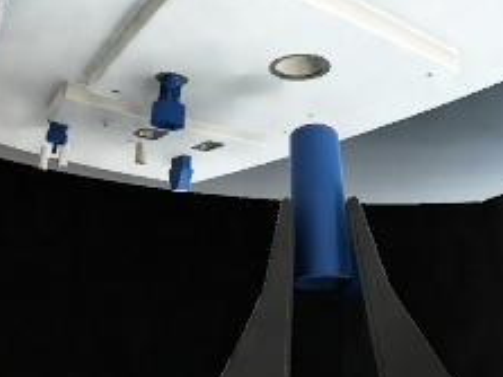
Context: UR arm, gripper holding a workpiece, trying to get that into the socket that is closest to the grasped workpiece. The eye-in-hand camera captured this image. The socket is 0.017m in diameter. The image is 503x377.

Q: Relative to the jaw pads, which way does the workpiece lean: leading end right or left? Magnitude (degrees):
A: 0°
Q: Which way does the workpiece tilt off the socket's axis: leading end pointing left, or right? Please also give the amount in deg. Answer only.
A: 1° left
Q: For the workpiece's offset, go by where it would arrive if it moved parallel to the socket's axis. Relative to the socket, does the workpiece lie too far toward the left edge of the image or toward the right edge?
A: It lies too far toward the right edge.
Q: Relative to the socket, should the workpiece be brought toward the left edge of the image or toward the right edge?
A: It should be brought toward the left edge.
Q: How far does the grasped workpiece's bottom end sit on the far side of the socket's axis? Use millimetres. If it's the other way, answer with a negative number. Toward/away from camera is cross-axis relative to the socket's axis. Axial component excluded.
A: -0.1
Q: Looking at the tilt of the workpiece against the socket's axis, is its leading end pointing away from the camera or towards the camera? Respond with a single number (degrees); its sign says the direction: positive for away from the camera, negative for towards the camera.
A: 18
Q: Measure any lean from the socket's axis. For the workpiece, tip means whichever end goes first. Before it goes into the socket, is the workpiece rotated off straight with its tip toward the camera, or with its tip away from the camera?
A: It's rotated with its tip away from the camera.
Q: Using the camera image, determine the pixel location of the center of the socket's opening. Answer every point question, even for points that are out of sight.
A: (299,68)
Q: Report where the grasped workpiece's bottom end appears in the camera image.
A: (313,136)
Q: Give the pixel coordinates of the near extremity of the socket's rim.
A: (299,57)
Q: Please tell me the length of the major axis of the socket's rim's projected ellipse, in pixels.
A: 49
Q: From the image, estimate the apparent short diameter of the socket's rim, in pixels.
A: 21
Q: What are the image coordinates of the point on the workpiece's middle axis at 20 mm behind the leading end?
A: (316,190)
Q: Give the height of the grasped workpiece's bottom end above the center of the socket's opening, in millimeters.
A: 25.1
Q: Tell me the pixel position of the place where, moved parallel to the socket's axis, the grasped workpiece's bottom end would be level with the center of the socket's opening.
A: (310,67)
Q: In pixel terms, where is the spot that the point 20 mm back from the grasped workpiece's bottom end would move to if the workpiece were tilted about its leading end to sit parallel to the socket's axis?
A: (316,196)
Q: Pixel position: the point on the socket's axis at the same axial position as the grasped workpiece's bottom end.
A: (302,137)
